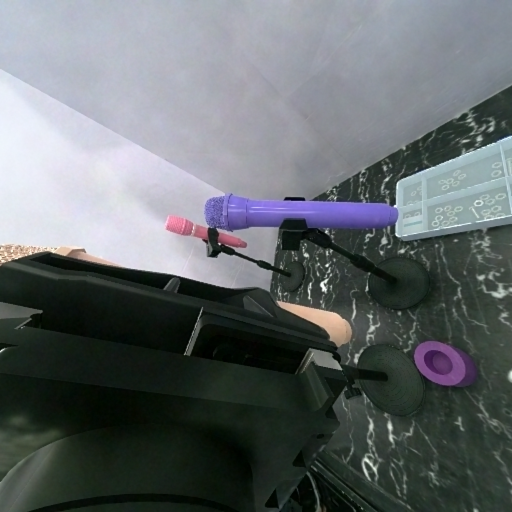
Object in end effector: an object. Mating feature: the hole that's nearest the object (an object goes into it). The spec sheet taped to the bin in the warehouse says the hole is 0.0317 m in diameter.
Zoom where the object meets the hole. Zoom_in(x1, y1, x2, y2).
zoom_in(330, 250, 510, 430)
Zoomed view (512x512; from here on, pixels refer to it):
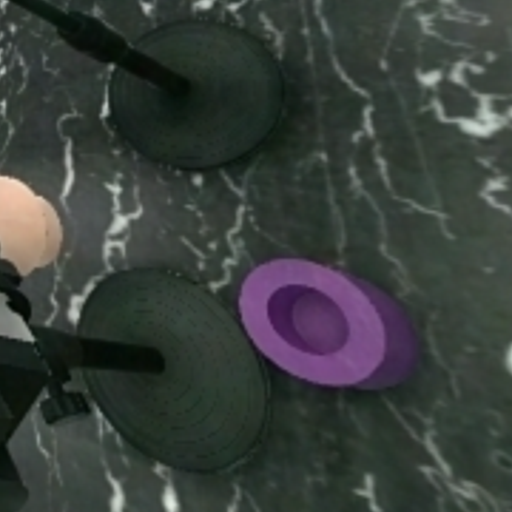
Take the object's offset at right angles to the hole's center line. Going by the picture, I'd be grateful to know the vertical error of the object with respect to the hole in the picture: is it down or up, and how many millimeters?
Up, 7.6 mm
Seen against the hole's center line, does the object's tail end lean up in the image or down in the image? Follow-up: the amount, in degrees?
Unclear from this view: somewhere between 8° up and 20° down. I'd look again from closer, or from another side.
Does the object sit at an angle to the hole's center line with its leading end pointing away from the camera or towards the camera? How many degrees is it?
7° towards
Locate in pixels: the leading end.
(34, 230)
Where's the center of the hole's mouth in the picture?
(306, 318)
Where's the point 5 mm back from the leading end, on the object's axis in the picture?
(23, 228)
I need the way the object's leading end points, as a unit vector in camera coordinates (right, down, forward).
[0.89, 0.24, 0.38]
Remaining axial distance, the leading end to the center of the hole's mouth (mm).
Can't tell exactly at this size: roughly 191 to 233 mm. A closer look would help.
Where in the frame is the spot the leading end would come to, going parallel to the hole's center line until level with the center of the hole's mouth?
(303, 302)
